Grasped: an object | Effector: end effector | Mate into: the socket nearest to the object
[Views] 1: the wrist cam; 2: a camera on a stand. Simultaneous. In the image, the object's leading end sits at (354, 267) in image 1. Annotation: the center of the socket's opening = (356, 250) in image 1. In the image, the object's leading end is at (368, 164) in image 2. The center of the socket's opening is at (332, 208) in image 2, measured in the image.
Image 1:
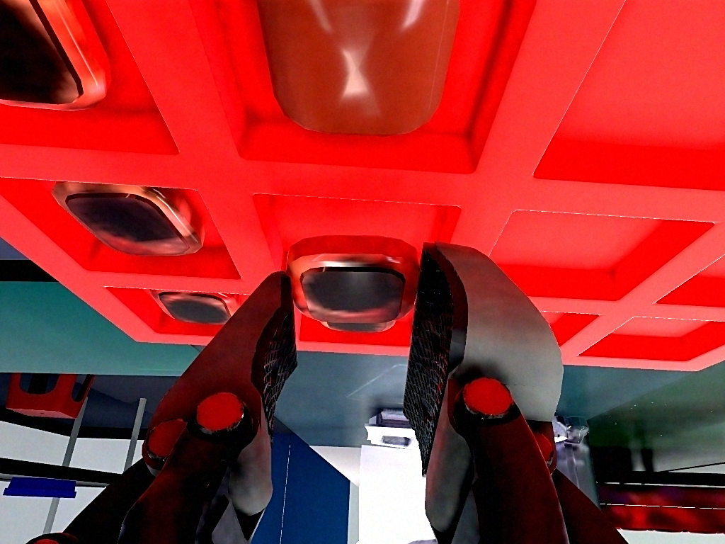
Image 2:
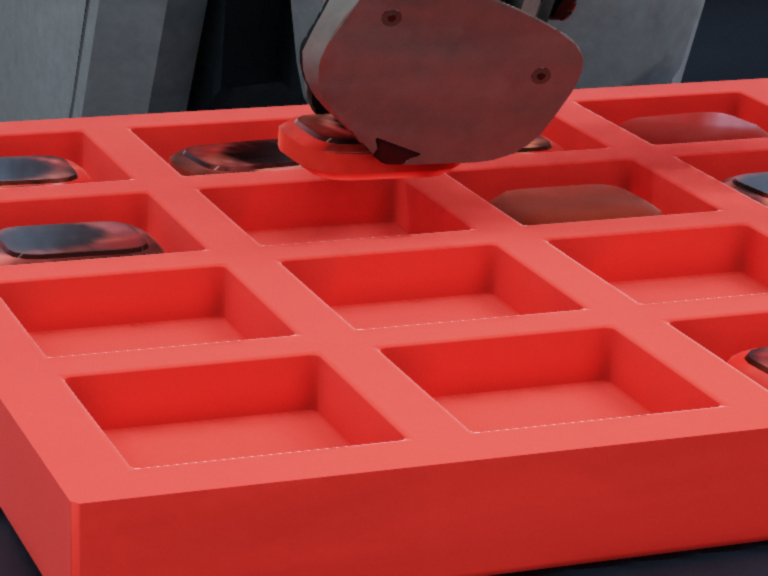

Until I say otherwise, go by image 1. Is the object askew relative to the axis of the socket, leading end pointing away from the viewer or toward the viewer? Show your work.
Leading end at (354, 267)
10 mm back along its center line: (353, 301)
If it were straight, that would be at (352, 302)
The difference has a component of 0.5 px toward the viewer
At about 1.47 px/mm, that's 0.5 / 1.47 = 0.3 mm
Its back end leans asin(0.3 / 10) = 2° that way, so its leading end points away from the viewer
=> Away

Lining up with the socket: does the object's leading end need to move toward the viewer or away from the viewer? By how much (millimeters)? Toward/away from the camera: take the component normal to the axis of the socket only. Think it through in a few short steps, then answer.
Image 1: leading end at (354, 267), socket at (356, 250)
Image 2: leading end at (368, 164), socket at (332, 208)
Let g be the gap along the axis, d the offset away from image 1's camera, and s the offset to the right in image 1
s ≈ -0.5 mm
In image 1 it looks 4.4 mm out along the axis: 0.88 g + 0.47 d = 4.4
In image 2 it looks 8.1 mm across the axis (right is positive): -0.94 d + 0.35 s = 8.1
Solving: g = 9.7 mm, d = -8.8 mm
=> 8.8 mm away
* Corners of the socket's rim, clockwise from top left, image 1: (251, 194), (466, 204), (432, 291), (278, 284)
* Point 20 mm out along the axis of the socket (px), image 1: (353, 315)
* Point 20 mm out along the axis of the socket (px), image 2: (334, 124)
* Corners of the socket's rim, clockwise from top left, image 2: (191, 187), (396, 174), (479, 229), (262, 244)
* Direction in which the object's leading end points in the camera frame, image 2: [-0.07, 0.95, 0.29]
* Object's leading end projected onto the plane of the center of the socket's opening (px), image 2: (367, 205)
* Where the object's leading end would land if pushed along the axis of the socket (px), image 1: (355, 235)
